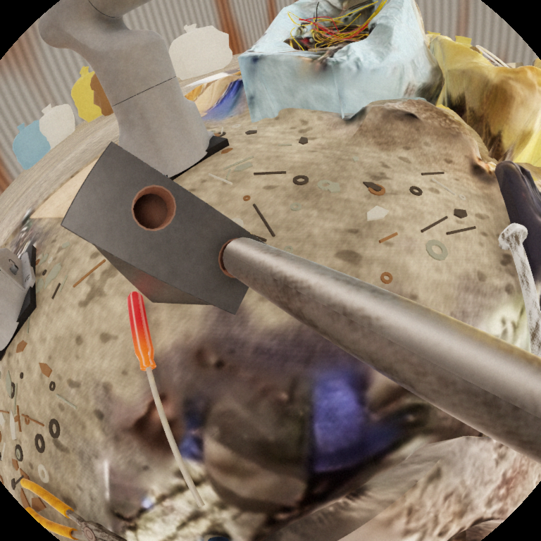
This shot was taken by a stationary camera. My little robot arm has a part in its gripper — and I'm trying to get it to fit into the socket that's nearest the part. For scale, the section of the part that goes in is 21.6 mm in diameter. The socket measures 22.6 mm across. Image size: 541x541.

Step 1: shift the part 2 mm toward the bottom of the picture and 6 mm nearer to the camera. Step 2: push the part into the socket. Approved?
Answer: Not yet. That move goes the wrong way. Tilt the part's back end 7° toward the top of the picture and 3° nearer to the camera, pivoting on its leading end. Move the part 2 mm toward the bottom of the picture and 6 mm further from the camera. Then guide it straight in.
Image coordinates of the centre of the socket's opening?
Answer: (237, 258)
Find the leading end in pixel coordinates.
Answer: (239, 255)
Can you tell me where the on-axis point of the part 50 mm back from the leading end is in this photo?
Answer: (299, 287)
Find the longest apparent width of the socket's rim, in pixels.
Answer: 37 px
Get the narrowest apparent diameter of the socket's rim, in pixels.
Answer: 32 px
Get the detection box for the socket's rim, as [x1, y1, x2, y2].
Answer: [219, 239, 253, 276]
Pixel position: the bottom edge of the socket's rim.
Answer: (232, 276)
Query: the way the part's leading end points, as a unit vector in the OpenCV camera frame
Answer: [-0.57, -0.29, 0.77]
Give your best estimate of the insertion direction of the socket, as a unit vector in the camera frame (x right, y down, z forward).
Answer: [-0.56, -0.15, 0.82]
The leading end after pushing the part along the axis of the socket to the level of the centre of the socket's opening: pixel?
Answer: (228, 253)
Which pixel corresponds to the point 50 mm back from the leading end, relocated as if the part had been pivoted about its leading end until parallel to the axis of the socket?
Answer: (299, 269)
